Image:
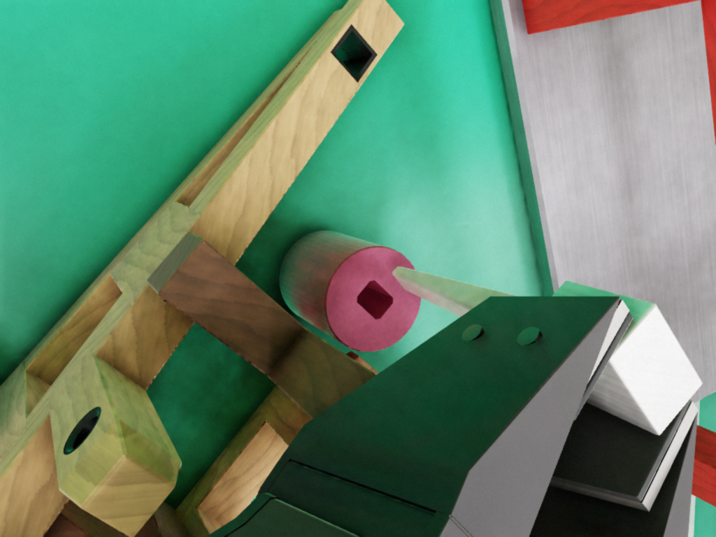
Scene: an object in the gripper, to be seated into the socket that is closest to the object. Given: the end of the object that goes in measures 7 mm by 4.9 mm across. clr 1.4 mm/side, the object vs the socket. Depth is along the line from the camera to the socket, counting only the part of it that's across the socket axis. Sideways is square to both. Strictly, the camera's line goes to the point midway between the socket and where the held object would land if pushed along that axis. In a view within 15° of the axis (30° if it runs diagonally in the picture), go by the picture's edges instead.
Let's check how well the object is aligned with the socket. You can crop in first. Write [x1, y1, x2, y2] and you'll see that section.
[310, 220, 460, 370]
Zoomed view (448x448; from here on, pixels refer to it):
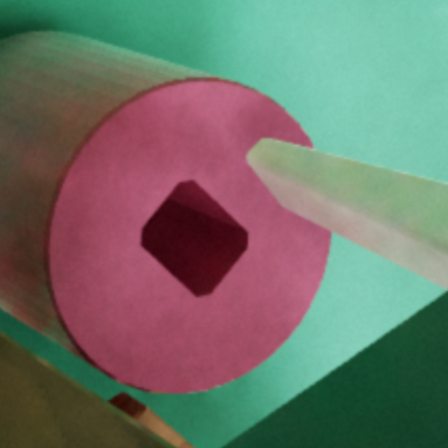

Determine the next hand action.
Turn the object 6 deg anticlockwise, as seen from its back end. Move the object 8 mm toward the bottom of the picture and 2 mm nearer to the camera. Then guide it straight in.
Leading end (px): (272, 171)
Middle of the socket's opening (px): (195, 238)
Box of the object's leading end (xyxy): [244, 136, 301, 205]
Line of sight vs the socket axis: 29 deg
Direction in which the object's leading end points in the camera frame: [-0.43, -0.16, 0.89]
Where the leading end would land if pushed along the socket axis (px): (243, 160)
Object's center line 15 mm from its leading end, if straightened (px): (359, 202)
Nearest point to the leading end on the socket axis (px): (223, 251)
